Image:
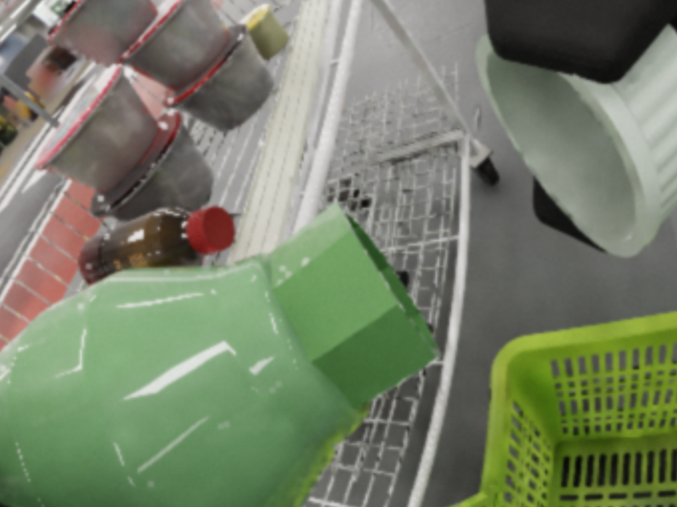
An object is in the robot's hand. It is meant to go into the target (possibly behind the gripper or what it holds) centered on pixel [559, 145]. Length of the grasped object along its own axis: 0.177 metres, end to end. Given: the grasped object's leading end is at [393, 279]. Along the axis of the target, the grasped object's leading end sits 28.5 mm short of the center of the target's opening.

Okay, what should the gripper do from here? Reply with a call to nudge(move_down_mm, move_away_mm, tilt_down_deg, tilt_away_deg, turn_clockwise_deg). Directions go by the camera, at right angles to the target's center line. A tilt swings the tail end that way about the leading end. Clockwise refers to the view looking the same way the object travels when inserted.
nudge(0.1, -7.2, 0, -2, 0)
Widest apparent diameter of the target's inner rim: 233 px
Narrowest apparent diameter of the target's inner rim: 81 px
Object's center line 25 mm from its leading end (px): [256, 372]
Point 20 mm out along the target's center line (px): [445, 241]
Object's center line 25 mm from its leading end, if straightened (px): [254, 373]
